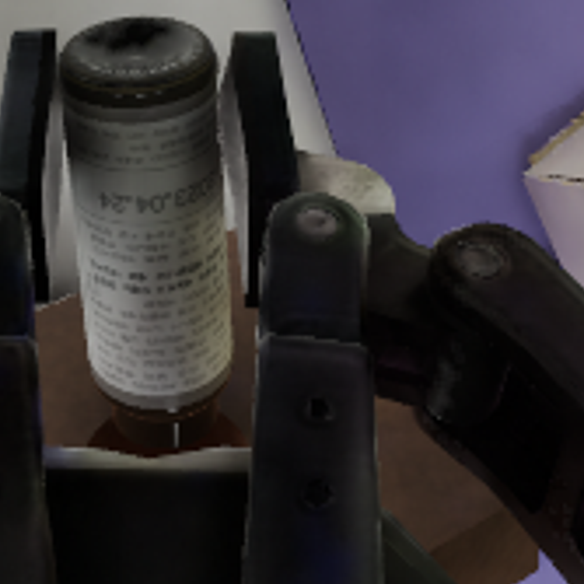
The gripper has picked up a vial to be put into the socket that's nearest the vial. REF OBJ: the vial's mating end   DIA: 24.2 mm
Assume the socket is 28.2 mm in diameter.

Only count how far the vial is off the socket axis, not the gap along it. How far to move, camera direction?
8 mm toward the camera.
